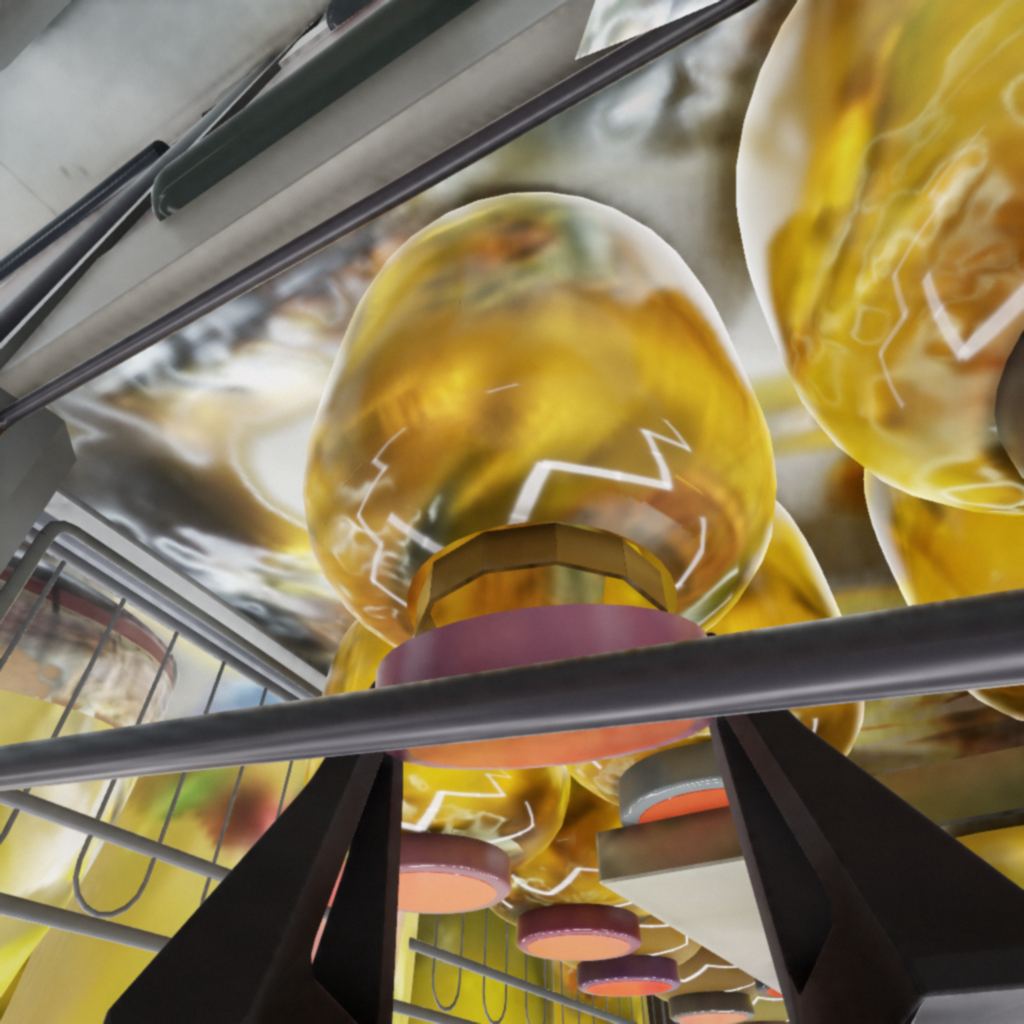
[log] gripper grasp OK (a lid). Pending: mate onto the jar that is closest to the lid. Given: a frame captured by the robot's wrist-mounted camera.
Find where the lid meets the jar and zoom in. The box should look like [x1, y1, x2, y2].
[300, 300, 780, 780]
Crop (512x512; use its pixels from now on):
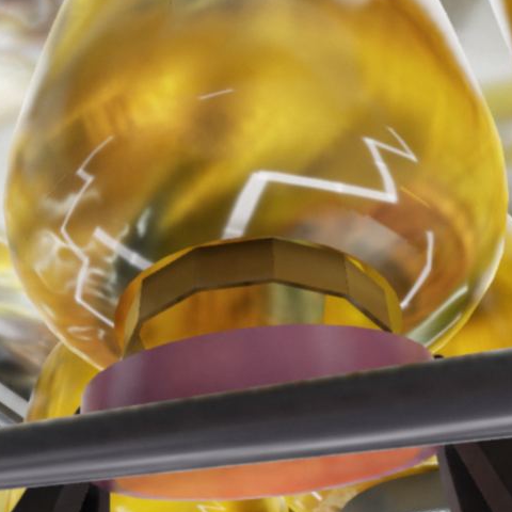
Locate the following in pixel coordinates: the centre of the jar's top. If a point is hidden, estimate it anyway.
(259, 366)
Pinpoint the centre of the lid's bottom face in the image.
(259, 393)
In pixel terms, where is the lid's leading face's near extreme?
(260, 325)
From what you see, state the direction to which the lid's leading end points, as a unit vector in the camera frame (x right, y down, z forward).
[-0.09, -0.86, 0.51]
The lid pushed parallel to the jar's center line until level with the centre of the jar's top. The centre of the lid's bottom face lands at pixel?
(257, 344)
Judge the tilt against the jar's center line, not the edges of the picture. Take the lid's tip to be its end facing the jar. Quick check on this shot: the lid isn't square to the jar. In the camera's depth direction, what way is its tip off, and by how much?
Toward the camera, 14°
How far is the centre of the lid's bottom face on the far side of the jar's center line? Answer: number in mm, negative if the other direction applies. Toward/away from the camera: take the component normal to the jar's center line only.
-9
